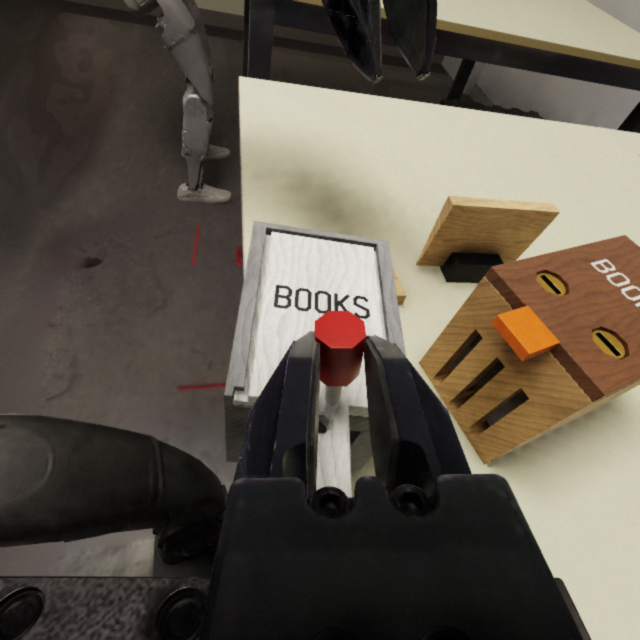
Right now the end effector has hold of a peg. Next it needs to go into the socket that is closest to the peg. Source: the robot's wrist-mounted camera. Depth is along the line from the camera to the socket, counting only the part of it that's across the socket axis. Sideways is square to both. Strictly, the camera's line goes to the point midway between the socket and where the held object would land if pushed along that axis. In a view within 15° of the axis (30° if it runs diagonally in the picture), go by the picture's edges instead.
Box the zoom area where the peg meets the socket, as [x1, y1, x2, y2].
[280, 340, 390, 450]
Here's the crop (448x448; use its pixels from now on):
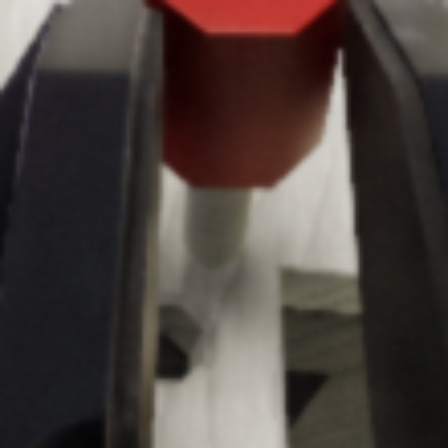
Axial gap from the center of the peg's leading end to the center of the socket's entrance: 3 mm
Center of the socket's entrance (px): [167, 337]
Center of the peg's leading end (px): [211, 258]
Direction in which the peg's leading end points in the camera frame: [-0.03, 0.68, 0.73]
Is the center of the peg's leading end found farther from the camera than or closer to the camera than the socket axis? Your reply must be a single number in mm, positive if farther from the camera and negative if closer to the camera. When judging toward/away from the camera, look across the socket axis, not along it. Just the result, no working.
8
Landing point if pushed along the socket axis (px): [204, 272]
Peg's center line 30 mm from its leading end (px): [233, 61]
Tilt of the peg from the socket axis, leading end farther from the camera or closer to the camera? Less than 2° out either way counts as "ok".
ok
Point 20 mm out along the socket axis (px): [212, 243]
